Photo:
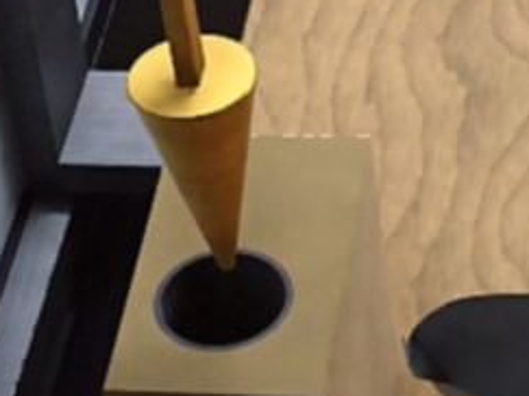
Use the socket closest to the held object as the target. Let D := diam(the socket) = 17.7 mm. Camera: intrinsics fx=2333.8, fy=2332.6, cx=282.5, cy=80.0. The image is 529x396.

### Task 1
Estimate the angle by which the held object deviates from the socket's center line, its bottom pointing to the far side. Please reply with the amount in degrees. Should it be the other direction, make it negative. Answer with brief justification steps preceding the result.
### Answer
If it were straight, the held object would be seen about 45° from end-on
It's seen about 47° from end-on
Its tail end leans 47 - 45 = 2° to the far side, so its bottom points to the near side
Final answer: -2

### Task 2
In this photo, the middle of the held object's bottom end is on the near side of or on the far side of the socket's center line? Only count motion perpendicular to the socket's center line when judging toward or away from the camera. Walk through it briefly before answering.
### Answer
Bottom at (227, 266), socket at (223, 298)
Gap along the axis ≈ 7.7 mm
Pushed straight in, it lands at (234, 305)
Its miss has a component of 9.2 px to the near side
Scale that way ≈ 5.19 px/mm
Offset = 9.2 / 5.19 = 1.8 mm
Final answer: Near side

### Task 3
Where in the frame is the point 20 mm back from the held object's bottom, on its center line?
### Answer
(206, 157)

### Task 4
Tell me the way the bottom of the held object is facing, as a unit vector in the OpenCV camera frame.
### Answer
[0.12, 0.77, 0.63]
